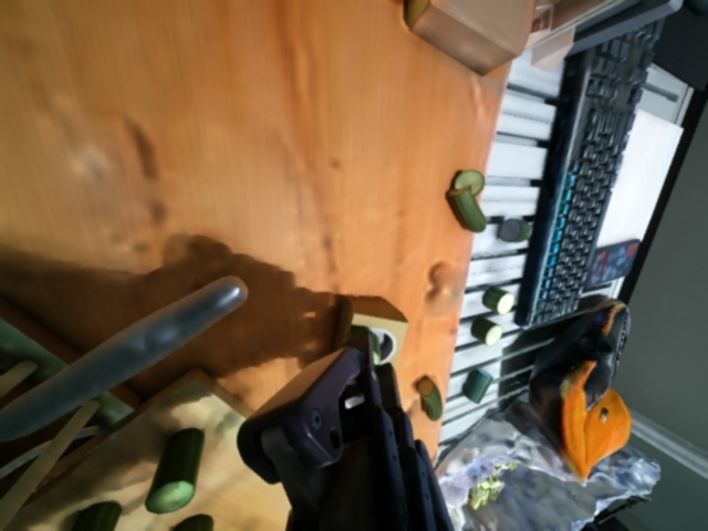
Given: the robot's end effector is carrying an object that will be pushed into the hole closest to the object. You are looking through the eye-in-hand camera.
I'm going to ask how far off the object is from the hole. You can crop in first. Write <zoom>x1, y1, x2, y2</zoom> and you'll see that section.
<zoom>270, 300, 390, 420</zoom>
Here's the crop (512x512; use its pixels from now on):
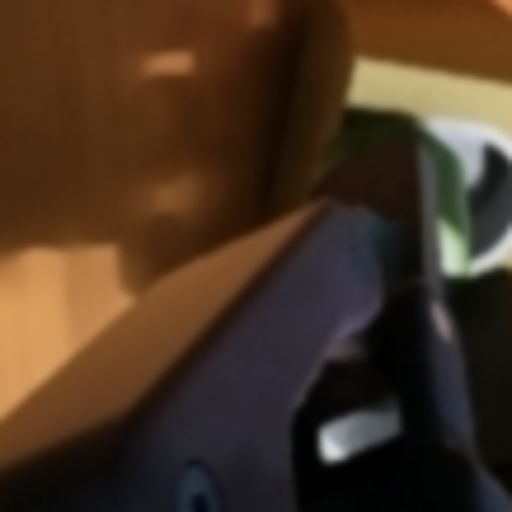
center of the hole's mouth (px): (445, 201)
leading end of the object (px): (388, 185)
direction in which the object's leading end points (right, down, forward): [0.06, -0.32, 0.94]
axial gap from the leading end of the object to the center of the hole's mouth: 3.7 mm
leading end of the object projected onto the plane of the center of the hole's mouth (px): (386, 174)
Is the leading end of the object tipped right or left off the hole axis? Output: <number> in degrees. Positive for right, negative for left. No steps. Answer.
9
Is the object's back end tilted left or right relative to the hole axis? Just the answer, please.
left
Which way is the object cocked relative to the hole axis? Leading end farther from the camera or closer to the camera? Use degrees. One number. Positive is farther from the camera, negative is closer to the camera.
-2
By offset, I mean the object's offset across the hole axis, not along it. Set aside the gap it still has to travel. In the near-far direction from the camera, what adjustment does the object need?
Move it farther from the camera.
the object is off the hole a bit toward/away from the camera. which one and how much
toward, 9.6 mm
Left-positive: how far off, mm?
10.5 mm
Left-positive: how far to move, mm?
-10.5 mm
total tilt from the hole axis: 9°
